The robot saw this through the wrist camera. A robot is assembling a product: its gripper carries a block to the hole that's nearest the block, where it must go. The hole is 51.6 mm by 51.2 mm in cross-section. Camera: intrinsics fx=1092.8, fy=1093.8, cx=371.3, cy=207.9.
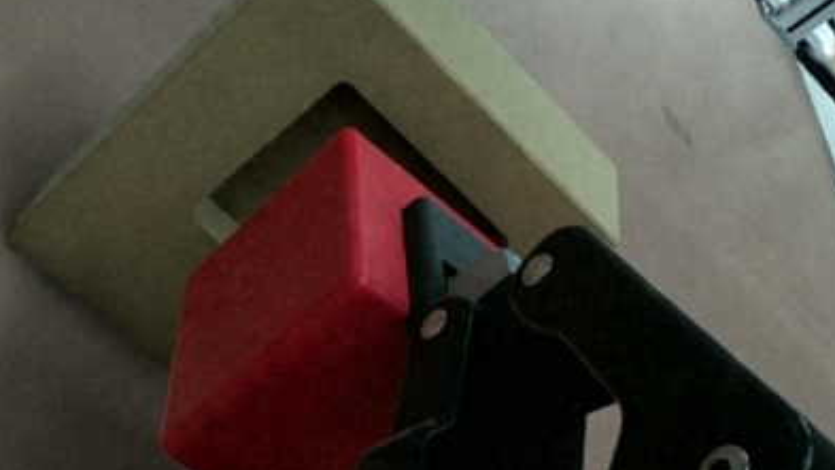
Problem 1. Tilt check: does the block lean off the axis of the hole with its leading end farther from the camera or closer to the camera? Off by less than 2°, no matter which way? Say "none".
Farther
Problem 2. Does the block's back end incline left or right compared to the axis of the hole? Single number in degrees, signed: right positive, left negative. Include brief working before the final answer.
Leading end at (353, 270)
30 mm back along its center line: (358, 367)
If it were straight, that would be at (323, 366)
The difference has a component of 33.5 px right
At about 5.58 px/mm, that's 33.5 / 5.58 = 6.0 mm
Its back end leans asin(6.0 / 30) = 12° that way, so its leading end points left
=> 12
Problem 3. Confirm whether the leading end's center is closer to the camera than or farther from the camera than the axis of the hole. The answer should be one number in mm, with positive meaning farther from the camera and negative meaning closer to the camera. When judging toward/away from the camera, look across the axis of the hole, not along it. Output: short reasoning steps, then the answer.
Leading end at (353, 270), hole at (346, 228)
Gap along the axis ≈ 18.7 mm
Pushed straight in, it lands at (368, 220)
Its miss has a component of 14.2 px closer to the camera
Scale that way ≈ 3.79 px/mm
Offset = 14.2 / 3.79 = 3.7 mm
=> -3.7
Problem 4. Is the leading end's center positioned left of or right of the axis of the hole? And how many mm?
Right, 3.9 mm
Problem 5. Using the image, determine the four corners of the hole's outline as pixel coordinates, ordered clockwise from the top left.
(186, 213), (343, 76), (513, 244), (349, 356)
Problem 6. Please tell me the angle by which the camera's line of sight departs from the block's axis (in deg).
35°
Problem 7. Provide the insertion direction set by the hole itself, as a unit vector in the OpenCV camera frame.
[0.16, -0.53, 0.83]
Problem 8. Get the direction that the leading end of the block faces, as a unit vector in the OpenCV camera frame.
[-0.05, -0.53, 0.85]
